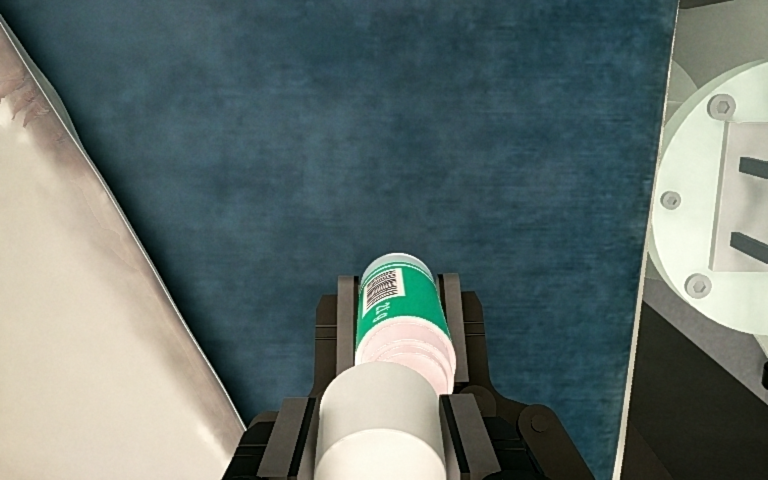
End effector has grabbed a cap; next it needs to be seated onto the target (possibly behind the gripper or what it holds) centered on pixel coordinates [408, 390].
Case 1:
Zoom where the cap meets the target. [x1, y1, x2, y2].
[260, 230, 510, 480]
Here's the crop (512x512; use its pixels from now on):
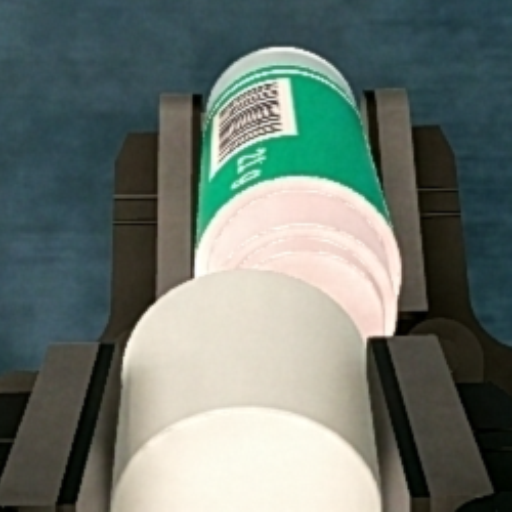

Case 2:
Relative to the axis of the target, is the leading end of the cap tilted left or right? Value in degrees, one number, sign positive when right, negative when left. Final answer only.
+1

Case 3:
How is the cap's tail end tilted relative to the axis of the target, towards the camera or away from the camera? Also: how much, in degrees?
9° away

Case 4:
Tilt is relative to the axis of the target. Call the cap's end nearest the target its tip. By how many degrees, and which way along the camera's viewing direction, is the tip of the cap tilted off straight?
9° toward the camera

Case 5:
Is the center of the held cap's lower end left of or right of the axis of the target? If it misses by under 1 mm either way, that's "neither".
left

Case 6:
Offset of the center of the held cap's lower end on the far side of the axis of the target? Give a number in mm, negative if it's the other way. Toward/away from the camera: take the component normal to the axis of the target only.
-1.0

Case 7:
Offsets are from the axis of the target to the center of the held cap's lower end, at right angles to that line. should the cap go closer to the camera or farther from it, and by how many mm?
farther from the camera, 1.0 mm

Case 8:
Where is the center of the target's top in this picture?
(303, 328)

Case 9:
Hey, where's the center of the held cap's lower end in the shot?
(246, 374)

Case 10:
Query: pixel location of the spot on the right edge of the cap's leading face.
(369, 366)

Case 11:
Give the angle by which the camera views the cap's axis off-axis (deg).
34

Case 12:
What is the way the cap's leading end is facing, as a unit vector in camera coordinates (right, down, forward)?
[-0.01, -0.37, 0.93]

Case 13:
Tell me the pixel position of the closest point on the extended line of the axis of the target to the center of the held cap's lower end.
(309, 378)

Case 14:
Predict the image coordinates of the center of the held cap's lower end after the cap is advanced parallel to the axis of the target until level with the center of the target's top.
(244, 325)
